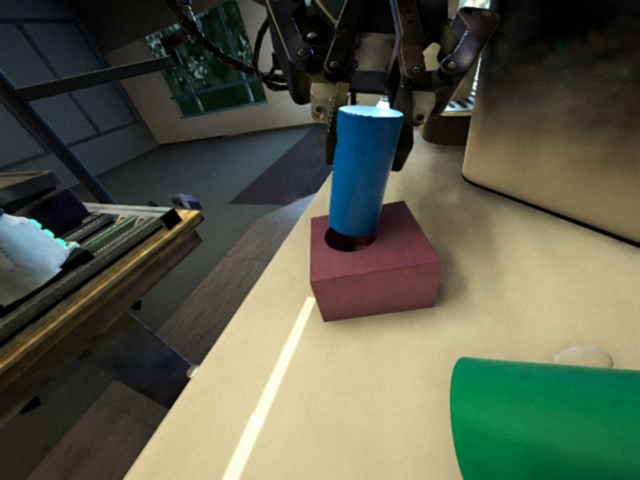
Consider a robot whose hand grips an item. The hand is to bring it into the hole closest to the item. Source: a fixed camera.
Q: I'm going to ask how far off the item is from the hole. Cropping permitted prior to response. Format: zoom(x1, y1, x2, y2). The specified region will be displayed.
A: zoom(190, 70, 440, 320)
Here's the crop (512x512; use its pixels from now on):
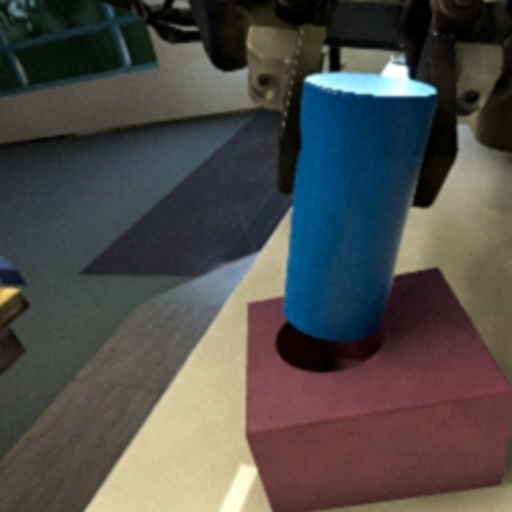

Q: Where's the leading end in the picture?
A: (332, 312)

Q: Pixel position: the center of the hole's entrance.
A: (329, 334)

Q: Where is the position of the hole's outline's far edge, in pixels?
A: (324, 304)

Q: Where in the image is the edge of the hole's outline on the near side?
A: (334, 371)

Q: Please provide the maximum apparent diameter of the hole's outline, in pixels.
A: 111

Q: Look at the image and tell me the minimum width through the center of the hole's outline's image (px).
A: 68

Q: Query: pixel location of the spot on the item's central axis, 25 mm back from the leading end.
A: (345, 234)

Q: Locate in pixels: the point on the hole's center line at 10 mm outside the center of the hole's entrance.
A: (325, 307)

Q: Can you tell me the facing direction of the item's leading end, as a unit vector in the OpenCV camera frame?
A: [-0.06, 0.79, 0.61]

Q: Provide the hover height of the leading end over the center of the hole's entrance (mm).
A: 6.2

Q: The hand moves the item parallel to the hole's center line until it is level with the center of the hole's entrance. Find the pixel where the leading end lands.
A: (335, 329)

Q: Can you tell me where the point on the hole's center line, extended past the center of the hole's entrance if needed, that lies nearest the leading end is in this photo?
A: (326, 318)

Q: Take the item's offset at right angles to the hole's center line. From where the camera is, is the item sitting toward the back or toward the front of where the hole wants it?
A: back

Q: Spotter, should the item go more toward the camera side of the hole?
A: Yes

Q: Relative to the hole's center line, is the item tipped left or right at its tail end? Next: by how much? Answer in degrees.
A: 15.0° right

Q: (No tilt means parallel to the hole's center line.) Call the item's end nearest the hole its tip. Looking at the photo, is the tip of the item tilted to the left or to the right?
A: To the left.

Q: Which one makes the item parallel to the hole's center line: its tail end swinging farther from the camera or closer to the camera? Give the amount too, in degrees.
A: 1.5° closer
